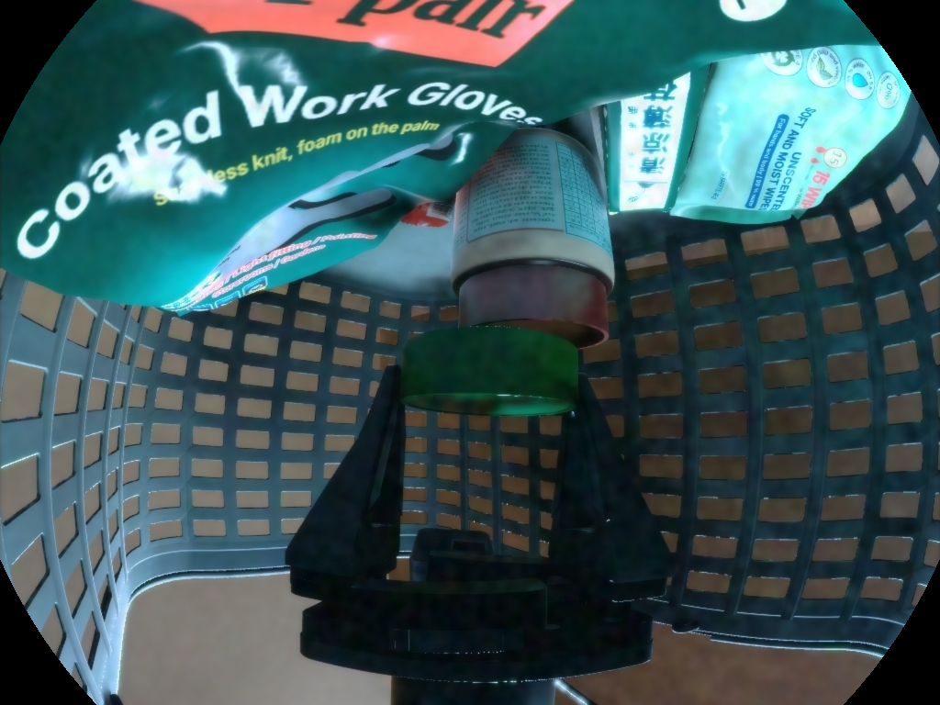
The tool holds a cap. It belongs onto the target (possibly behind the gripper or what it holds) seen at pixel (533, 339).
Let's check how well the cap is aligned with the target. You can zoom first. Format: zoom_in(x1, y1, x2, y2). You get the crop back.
zoom_in(280, 150, 630, 500)
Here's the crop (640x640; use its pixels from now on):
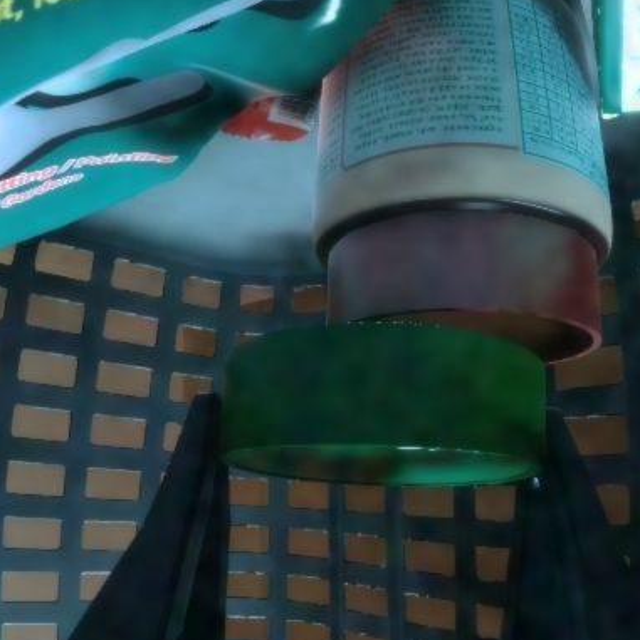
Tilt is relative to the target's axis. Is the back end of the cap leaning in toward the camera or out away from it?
toward
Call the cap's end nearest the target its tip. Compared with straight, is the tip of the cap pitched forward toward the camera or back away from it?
The tip is pitched back away from the camera.
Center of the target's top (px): [463, 345]
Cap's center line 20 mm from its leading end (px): [381, 469]
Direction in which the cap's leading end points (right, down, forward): [0.04, -0.96, 0.27]
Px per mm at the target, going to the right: 4.7
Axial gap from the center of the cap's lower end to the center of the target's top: 6.7 mm
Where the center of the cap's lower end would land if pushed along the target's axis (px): [385, 343]
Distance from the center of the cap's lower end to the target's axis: 16.7 mm
